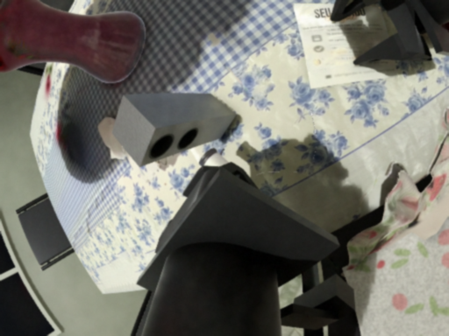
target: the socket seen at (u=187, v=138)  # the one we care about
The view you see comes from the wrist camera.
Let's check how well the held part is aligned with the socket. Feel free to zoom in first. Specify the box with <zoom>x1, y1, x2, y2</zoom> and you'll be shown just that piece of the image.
<zoom>150, 110, 250, 210</zoom>
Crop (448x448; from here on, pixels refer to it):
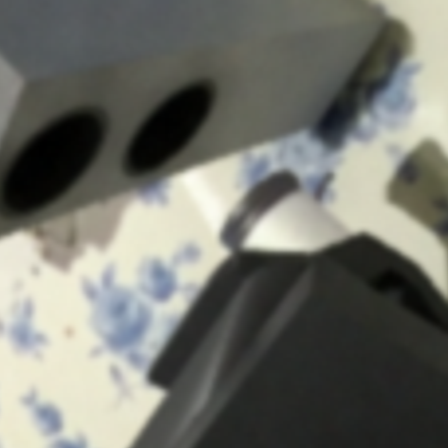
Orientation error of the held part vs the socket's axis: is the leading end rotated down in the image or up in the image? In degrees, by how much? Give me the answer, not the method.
0 degrees
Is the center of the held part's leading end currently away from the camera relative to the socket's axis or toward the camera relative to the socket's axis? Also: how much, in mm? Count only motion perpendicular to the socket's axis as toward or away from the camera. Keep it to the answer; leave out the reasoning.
Away, 12.3 mm
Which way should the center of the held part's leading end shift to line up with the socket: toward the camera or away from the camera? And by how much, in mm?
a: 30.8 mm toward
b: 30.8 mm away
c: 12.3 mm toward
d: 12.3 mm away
c
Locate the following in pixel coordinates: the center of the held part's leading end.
(254, 206)
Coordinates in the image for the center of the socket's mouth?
(170, 129)
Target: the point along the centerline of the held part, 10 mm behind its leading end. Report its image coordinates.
(289, 239)
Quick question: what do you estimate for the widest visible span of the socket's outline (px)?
110 px
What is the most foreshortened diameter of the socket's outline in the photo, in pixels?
43 px
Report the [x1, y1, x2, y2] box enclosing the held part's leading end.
[217, 168, 290, 244]
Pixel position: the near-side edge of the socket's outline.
(153, 113)
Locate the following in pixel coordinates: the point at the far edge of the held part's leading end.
(264, 216)
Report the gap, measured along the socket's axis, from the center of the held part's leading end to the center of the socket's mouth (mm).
20.0 mm
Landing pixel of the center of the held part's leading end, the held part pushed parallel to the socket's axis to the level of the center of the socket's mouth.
(187, 143)
